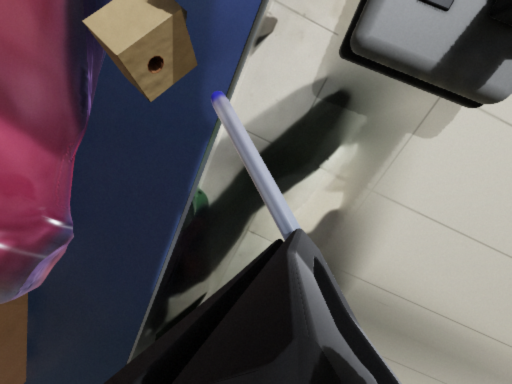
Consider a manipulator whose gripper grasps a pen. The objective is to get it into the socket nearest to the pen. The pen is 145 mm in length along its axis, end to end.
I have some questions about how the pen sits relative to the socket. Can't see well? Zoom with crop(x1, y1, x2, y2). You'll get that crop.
crop(140, 0, 320, 180)
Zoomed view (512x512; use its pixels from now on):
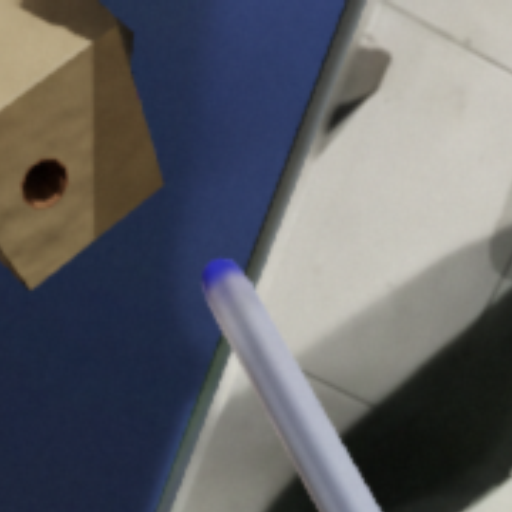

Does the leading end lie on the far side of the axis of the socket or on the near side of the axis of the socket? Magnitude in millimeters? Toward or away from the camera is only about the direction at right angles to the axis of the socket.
Far side, 4 mm

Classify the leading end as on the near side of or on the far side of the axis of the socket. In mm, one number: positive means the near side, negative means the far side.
-4

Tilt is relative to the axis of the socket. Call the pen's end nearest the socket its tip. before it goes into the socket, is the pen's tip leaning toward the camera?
no

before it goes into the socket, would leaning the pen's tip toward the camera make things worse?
no
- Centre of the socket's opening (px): [45, 184]
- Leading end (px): [216, 269]
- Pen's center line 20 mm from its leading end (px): [262, 353]
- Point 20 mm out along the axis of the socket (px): [115, 253]
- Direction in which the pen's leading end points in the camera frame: [-0.46, -0.85, 0.25]
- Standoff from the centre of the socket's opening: 35 mm
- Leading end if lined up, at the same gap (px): [170, 307]
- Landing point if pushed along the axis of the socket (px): [91, 150]
